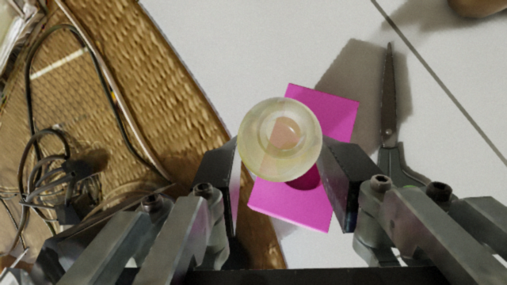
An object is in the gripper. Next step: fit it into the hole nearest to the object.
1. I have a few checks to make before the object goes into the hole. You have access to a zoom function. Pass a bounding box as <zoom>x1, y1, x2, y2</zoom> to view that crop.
<zoom>160, 20, 410, 270</zoom>
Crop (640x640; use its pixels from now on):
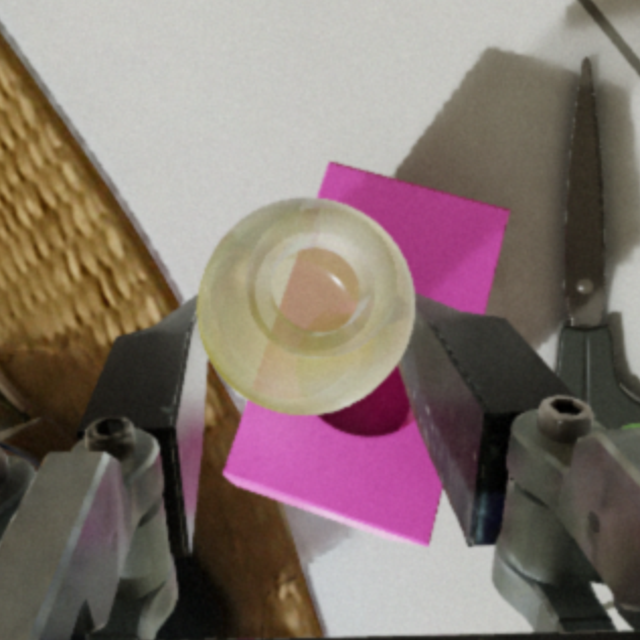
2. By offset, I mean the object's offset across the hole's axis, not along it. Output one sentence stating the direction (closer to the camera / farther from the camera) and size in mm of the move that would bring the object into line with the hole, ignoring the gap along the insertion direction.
Move it 2.0 mm closer to the camera.
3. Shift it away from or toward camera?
Toward
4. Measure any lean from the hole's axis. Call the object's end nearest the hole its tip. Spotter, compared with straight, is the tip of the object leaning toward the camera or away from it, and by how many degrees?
Away from the camera, 12°
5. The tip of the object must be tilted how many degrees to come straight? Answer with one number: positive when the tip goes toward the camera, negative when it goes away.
+12°
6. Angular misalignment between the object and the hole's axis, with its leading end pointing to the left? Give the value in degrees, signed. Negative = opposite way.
5
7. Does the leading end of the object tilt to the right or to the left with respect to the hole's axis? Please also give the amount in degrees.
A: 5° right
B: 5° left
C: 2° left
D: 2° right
B
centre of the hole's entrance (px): (365,366)
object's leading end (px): (288,328)
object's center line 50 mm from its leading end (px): (299,312)
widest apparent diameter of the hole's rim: 143 px
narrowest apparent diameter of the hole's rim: 134 px
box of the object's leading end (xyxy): [225, 265, 352, 392]
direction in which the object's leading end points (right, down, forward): [0.04, 0.08, 1.00]
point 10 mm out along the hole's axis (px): (370,357)
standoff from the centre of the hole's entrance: 6.0 mm
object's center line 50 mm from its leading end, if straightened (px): (293,254)
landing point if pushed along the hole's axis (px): (288,335)
